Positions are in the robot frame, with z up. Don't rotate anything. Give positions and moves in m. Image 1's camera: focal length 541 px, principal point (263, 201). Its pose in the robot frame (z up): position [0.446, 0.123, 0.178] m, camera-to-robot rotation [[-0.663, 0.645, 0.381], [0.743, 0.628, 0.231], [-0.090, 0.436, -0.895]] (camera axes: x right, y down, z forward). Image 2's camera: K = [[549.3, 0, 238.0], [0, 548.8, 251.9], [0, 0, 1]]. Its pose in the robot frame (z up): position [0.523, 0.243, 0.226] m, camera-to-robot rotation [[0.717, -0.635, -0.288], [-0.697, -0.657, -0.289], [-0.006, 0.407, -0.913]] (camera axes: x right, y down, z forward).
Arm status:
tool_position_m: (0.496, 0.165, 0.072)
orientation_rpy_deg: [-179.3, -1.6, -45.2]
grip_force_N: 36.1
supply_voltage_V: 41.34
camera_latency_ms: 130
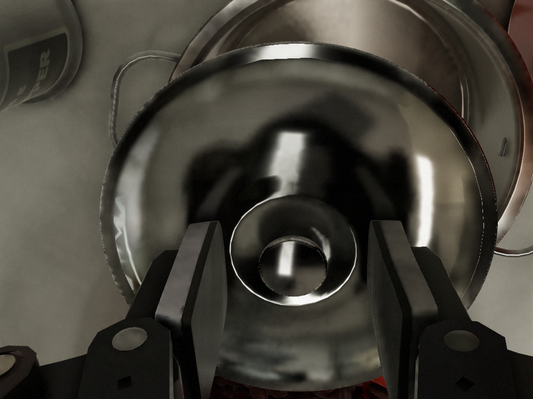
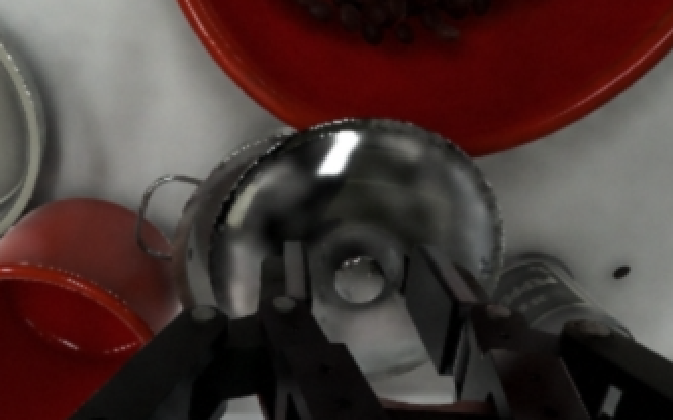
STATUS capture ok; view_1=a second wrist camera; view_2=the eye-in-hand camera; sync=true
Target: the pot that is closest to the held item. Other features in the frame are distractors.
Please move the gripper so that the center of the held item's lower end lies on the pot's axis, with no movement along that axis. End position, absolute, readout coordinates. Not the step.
(0.480, 0.166, 0.072)
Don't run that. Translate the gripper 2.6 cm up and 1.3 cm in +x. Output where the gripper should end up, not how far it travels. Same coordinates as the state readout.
(0.509, 0.165, 0.098)
